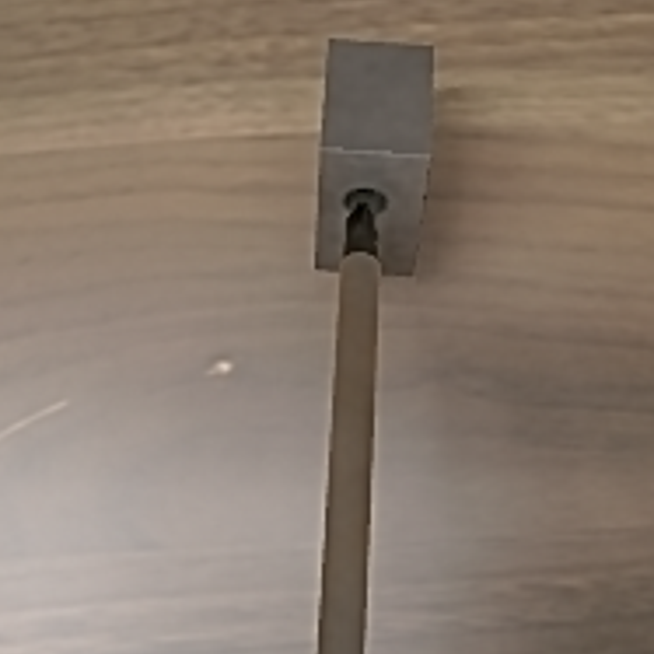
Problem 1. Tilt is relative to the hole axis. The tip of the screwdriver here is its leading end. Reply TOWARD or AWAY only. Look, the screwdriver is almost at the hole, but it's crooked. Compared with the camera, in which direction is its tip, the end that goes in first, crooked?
AWAY
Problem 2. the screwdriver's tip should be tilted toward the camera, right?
yes
